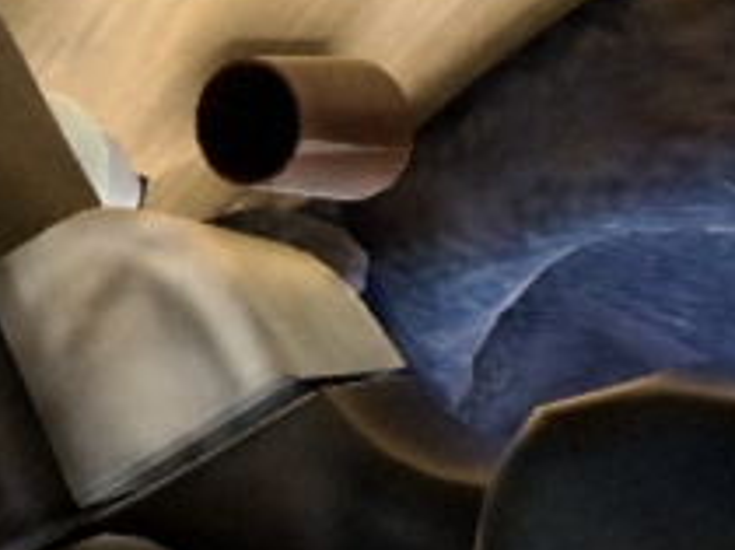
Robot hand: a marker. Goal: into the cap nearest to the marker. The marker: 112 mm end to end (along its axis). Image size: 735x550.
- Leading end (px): (144, 194)
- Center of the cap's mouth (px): (245, 122)
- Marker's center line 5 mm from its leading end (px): (122, 189)
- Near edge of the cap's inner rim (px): (298, 121)
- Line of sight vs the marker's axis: 30 degrees
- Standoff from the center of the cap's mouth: 10.2 mm
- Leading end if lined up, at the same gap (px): (192, 119)
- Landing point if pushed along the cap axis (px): (198, 192)
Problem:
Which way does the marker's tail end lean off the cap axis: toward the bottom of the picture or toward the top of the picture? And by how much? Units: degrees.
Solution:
Up, 8 degrees
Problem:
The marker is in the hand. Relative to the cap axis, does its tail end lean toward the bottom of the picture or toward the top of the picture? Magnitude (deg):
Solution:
Up, 8 degrees
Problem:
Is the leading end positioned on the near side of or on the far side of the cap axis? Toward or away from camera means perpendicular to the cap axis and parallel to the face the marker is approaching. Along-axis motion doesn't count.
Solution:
Far side
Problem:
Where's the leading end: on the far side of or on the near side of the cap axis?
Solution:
Far side
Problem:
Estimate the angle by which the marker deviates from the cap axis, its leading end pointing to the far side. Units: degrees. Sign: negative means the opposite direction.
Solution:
11
